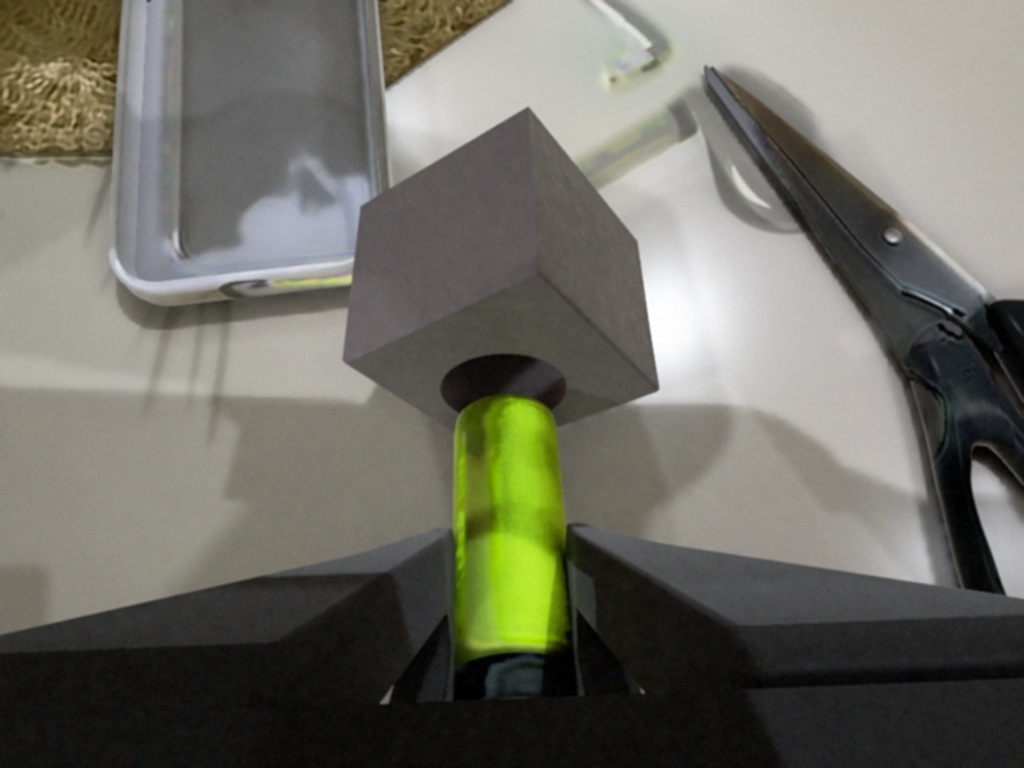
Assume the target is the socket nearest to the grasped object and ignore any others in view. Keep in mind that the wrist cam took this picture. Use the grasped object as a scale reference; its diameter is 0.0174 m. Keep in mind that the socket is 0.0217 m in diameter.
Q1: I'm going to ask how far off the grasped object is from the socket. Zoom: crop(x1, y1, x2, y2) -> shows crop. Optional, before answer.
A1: crop(150, 148, 770, 768)
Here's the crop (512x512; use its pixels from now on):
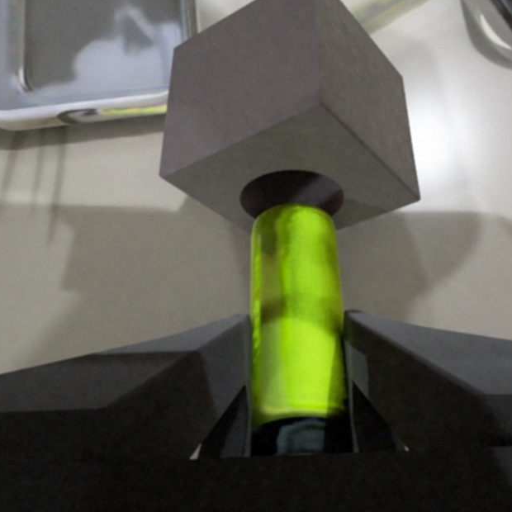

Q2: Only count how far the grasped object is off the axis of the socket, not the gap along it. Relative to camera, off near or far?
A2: Far

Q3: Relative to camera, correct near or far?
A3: Near

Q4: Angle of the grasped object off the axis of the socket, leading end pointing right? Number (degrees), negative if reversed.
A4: -1

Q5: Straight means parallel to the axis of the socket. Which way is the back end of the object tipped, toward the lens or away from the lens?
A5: Toward the lens

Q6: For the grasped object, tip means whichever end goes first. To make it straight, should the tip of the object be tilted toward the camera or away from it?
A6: The tip should be tilted 6° toward the camera.
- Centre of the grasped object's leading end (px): [293, 226]
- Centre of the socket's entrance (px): [292, 200]
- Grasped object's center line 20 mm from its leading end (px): [296, 311]
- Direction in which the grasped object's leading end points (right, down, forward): [-0.03, -0.77, 0.63]
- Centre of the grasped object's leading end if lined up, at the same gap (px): [292, 219]
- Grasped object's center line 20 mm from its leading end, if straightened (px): [295, 316]
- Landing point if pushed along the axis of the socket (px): [293, 206]
